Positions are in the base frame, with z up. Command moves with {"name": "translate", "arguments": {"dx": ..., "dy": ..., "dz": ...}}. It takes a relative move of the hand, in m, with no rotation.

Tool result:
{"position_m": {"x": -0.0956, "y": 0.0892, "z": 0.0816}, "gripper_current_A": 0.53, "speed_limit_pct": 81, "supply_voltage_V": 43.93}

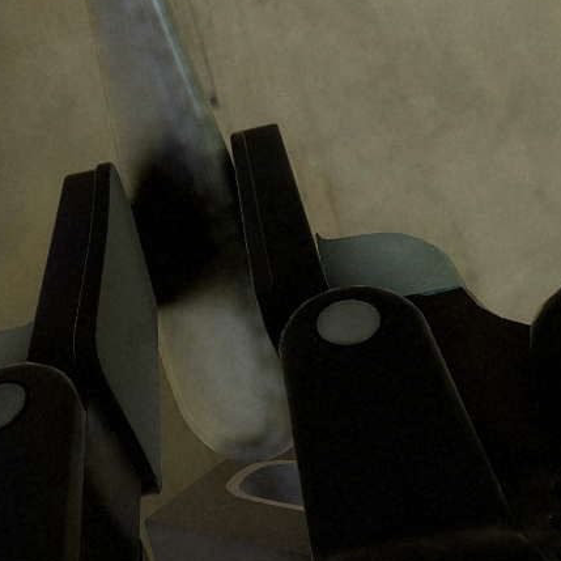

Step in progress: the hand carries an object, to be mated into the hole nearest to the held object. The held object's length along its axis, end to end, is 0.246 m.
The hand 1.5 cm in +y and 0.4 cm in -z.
{"name": "translate", "arguments": {"dx": 0.0000, "dy": 0.0150, "dz": -0.0040}}
